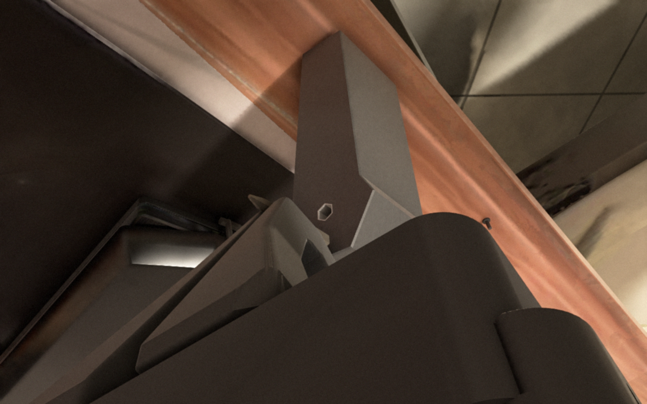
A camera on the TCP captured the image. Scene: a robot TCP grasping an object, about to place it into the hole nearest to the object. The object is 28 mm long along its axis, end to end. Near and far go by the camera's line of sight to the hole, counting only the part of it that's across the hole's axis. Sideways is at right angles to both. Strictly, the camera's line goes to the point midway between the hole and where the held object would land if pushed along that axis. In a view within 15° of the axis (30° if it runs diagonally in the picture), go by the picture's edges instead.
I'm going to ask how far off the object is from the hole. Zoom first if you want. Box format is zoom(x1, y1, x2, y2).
zoom(210, 180, 360, 330)
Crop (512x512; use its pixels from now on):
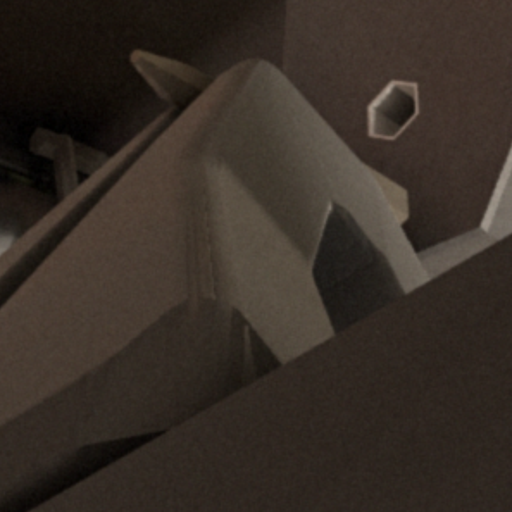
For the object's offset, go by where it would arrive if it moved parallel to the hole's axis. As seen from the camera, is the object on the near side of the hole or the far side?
near
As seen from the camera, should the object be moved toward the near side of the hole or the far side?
far
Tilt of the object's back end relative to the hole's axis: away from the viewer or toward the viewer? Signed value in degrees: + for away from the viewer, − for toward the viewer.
-3
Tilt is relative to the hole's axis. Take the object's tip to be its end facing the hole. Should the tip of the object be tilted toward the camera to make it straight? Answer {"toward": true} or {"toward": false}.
{"toward": true}
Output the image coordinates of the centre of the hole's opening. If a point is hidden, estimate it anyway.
(392, 109)
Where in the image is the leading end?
(387, 212)
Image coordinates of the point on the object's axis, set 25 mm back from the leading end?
(164, 74)
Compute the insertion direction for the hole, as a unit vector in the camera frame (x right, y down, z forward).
[0.63, 0.43, 0.65]
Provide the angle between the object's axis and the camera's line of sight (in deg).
45°
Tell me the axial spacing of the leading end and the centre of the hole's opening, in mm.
3.0 mm
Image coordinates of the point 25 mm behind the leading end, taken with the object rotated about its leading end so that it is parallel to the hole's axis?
(155, 71)
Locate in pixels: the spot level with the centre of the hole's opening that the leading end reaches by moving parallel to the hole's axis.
(412, 227)
